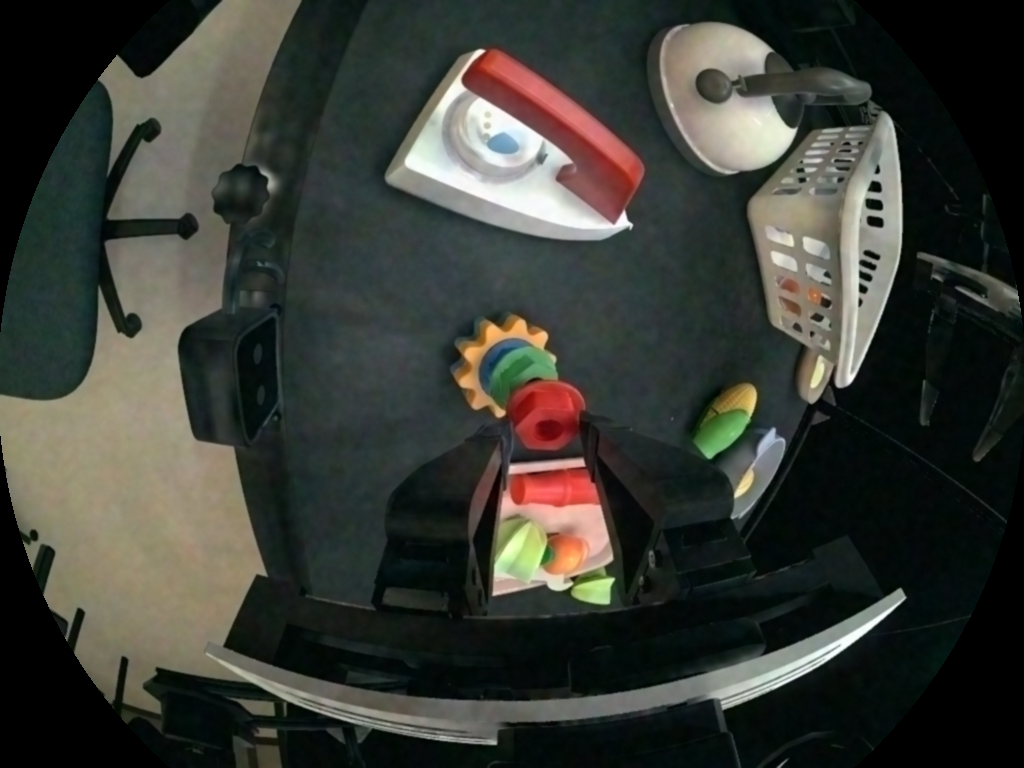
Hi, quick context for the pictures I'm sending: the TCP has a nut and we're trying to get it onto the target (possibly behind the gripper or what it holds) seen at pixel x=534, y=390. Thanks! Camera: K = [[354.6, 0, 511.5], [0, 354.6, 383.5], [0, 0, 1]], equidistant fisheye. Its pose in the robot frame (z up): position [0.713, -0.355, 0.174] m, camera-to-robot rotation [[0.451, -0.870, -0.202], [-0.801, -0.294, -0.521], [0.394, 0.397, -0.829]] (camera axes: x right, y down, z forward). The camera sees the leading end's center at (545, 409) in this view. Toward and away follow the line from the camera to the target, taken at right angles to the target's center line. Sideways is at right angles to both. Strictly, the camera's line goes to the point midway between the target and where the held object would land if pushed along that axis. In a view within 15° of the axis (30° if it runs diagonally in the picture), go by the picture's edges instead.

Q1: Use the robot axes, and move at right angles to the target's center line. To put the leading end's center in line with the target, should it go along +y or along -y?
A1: +y

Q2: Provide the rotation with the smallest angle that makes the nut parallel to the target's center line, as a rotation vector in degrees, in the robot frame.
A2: [13, 23, 0]

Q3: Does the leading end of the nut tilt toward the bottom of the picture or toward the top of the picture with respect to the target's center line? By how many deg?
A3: Up, 26°

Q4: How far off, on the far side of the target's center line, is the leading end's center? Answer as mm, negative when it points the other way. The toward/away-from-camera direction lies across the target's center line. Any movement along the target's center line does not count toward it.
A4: 3.9

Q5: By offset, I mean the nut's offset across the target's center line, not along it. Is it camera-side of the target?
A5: No.

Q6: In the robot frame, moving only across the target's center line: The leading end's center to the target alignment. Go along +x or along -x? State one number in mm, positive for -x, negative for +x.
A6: -4.0

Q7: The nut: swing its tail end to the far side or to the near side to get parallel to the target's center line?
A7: Far side

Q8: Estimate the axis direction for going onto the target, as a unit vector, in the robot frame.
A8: [0.00, 0.00, -1.00]

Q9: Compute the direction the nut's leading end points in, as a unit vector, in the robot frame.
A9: [0.39, -0.22, -0.90]

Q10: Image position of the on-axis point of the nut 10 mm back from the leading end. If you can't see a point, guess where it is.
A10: (546, 426)

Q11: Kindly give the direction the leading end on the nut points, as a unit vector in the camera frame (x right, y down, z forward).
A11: [-0.01, -0.63, 0.78]

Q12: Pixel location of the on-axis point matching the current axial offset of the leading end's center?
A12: (544, 400)

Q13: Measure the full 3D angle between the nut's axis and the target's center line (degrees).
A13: 26°
